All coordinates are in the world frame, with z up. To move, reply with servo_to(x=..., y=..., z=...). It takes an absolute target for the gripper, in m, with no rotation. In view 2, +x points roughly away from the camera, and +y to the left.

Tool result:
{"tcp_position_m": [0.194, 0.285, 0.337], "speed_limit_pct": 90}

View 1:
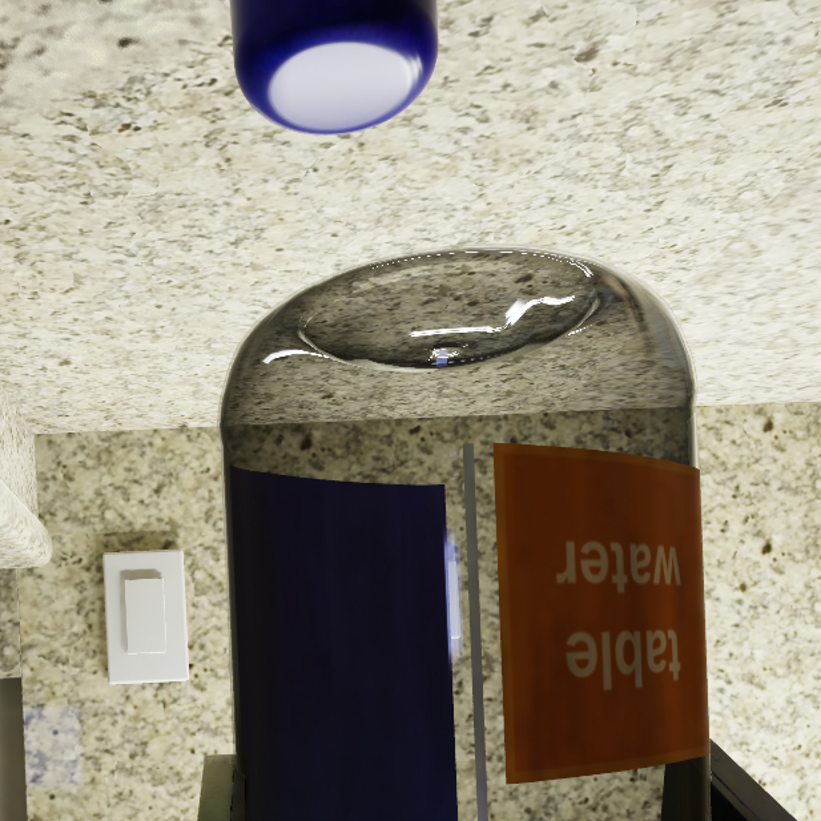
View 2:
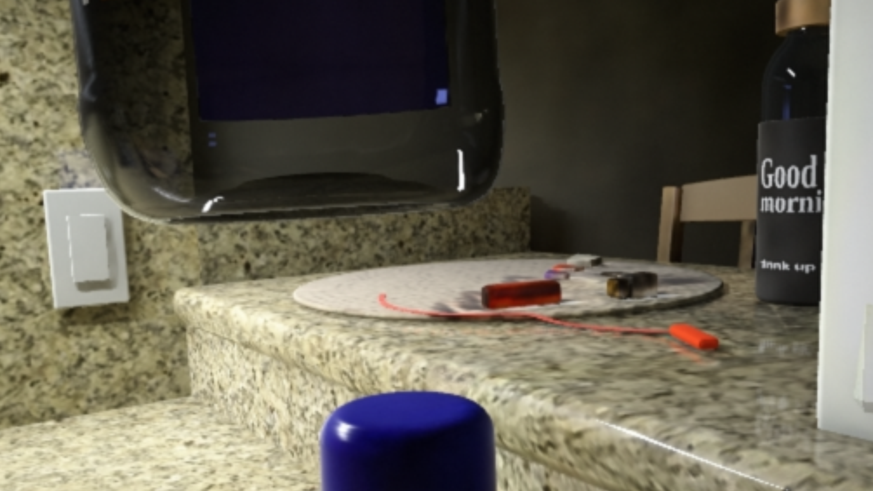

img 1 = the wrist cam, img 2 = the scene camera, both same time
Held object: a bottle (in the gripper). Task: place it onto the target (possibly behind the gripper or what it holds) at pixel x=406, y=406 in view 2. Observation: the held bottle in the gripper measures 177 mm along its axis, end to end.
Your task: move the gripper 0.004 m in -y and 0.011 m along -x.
servo_to(x=0.183, y=0.281, z=0.337)
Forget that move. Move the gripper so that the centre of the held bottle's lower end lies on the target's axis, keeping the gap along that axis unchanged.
servo_to(x=0.201, y=0.272, z=0.337)
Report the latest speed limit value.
90%
